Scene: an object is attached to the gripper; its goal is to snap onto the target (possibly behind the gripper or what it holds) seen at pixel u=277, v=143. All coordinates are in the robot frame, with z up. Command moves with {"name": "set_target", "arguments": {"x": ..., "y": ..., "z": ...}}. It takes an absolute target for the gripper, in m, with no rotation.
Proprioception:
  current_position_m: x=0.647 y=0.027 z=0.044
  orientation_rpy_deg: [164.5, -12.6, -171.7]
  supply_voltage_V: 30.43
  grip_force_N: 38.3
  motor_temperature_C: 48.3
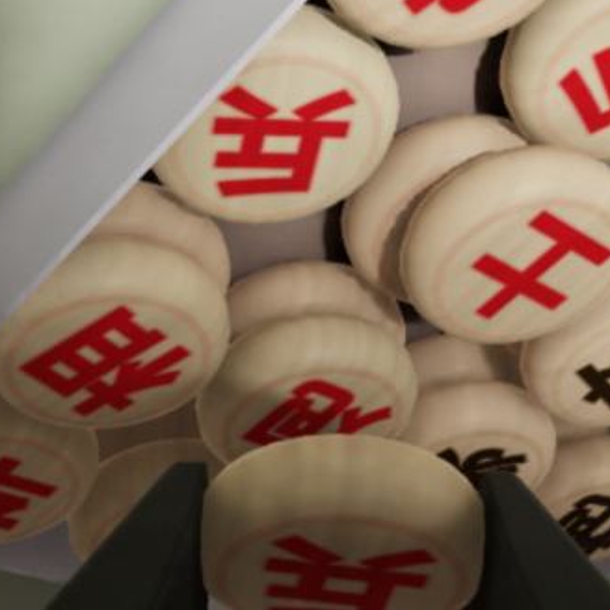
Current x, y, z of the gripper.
x=0.647 y=0.027 z=0.044

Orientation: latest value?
[164.5, -12.6, -171.7]
